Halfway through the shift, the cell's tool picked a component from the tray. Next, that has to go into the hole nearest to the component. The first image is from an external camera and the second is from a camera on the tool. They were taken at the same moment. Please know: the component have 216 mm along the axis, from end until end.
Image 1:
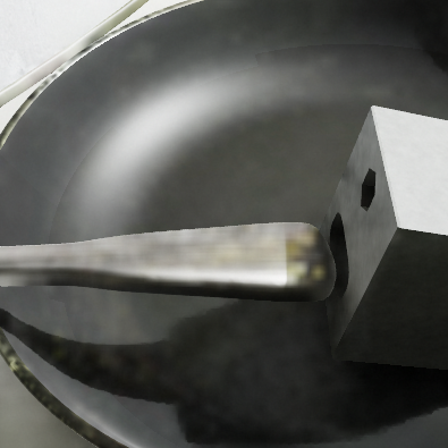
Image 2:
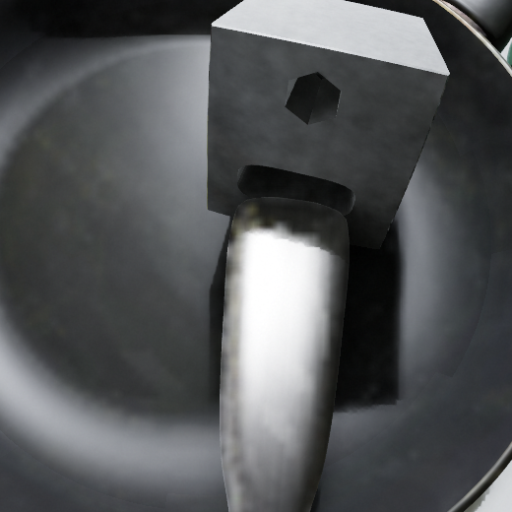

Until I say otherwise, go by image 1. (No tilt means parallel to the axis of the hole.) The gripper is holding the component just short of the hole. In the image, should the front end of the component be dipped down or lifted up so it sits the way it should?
down

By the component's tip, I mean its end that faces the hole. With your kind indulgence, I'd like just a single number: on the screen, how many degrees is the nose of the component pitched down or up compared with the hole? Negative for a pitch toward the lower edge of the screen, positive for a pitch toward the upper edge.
+8°

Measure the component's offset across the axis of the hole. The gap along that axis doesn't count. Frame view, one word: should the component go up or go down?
up

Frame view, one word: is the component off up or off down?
down

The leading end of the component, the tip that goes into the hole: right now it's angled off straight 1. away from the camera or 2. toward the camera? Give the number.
1

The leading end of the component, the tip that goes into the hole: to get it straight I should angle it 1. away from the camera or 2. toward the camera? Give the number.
2

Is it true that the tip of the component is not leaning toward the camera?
Yes

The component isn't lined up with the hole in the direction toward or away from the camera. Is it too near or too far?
Too far

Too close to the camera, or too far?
Too far.

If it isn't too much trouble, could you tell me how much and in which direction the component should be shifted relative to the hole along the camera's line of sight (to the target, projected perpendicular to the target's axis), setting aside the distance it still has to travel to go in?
1.6 mm toward the camera
